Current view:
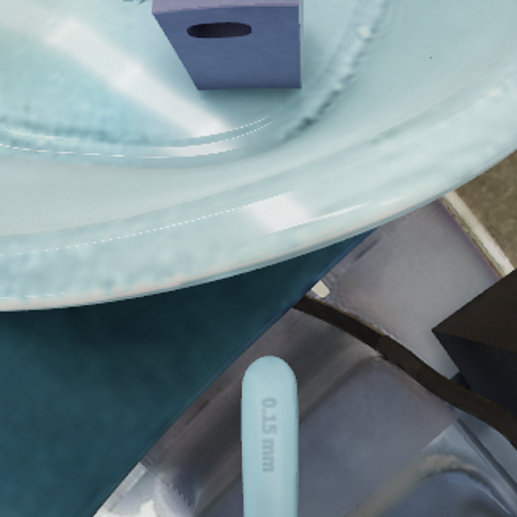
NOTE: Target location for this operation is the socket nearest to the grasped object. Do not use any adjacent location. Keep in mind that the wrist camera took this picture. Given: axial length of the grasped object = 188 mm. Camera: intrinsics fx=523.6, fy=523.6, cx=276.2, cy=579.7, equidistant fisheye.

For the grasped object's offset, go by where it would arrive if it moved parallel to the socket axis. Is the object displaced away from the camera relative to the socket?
Yes

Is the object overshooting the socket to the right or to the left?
right

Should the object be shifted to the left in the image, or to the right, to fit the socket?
It should be shifted to the left.

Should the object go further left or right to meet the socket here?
left

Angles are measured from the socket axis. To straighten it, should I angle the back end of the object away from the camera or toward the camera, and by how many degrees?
Away from the camera, 14 degrees
